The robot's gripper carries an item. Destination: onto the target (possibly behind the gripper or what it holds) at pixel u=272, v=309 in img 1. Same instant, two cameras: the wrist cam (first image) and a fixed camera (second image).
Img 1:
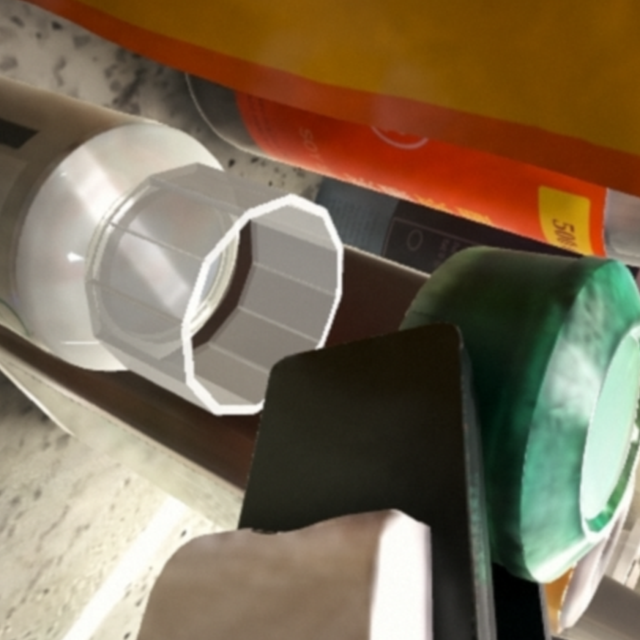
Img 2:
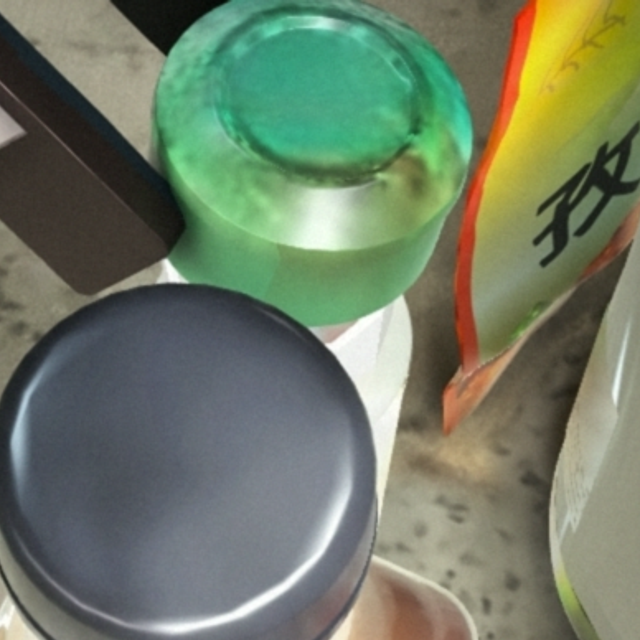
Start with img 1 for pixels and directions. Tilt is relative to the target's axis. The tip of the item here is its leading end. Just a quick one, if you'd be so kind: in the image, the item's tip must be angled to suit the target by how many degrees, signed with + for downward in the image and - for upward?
-8°
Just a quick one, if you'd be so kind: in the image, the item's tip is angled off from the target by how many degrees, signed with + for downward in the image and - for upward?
+8°
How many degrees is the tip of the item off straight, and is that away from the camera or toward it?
7°, away from the camera
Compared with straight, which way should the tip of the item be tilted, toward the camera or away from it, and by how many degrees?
Toward the camera, 7°
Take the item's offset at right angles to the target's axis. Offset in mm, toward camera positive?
-6 mm
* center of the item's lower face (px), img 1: (456, 388)
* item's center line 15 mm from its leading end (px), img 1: (559, 413)
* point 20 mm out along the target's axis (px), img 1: (386, 357)
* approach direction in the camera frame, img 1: [-0.85, -0.33, 0.41]
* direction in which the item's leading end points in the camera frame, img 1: [-0.85, -0.17, 0.49]
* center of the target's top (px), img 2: (280, 253)
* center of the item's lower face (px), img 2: (290, 201)
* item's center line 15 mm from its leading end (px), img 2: (310, 135)
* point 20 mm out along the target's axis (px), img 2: (285, 187)
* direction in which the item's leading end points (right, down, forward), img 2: [-0.16, 0.50, 0.85]
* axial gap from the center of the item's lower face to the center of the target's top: 28 mm
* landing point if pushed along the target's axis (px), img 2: (283, 294)
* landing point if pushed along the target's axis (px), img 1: (295, 320)
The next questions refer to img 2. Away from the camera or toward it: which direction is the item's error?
Toward the camera.
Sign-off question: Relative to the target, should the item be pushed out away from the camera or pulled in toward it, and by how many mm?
Out away from the camera, 6 mm
